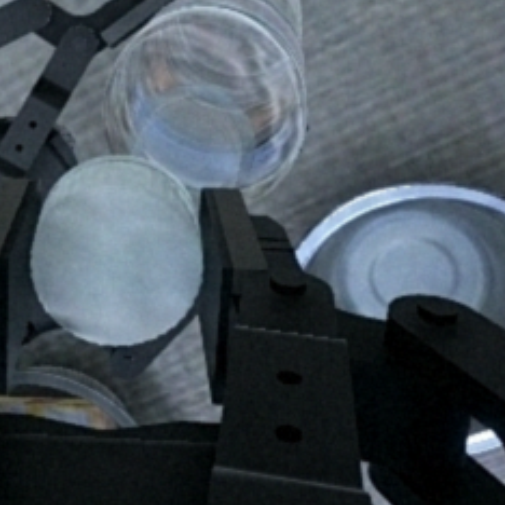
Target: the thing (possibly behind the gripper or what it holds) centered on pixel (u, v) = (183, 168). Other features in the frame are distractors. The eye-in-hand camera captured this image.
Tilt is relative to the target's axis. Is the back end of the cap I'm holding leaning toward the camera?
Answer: Yes.
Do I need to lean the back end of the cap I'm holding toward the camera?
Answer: No.
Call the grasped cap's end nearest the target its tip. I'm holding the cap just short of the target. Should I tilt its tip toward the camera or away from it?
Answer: Toward the camera.
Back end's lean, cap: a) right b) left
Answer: a
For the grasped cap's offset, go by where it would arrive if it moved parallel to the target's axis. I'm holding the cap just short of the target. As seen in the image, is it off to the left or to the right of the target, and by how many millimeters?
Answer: To the left, 7 mm
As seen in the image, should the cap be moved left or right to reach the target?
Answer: Right
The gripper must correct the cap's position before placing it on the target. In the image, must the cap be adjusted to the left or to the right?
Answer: To the right
